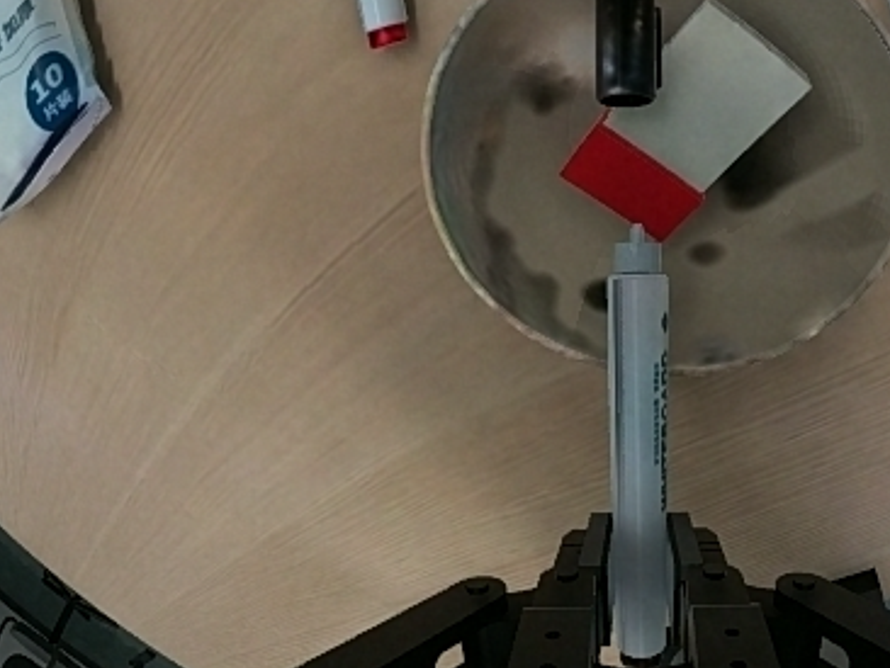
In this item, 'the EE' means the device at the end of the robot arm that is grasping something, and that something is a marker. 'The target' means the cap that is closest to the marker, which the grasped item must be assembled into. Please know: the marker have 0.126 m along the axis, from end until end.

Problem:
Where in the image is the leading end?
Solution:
(637, 223)
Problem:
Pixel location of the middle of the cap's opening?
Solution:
(626, 101)
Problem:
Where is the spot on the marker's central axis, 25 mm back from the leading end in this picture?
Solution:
(638, 322)
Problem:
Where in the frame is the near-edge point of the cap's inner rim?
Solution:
(625, 94)
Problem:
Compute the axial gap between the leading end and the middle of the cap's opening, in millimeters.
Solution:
32 mm
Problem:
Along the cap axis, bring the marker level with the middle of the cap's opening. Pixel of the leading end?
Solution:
(635, 102)
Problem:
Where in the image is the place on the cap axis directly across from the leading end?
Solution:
(628, 223)
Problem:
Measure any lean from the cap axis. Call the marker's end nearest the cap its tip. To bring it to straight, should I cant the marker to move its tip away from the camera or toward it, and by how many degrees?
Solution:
Tip toward the camera, 4°
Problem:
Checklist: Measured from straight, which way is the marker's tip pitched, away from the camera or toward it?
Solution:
The tip is pitched 4° away from the camera.
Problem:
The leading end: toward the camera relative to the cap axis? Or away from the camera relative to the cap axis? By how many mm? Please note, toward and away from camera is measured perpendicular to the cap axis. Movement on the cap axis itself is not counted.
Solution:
Can't tell exactly from this view: somewhere between 1 mm toward and 9 mm away. A closer look or another angle would help.
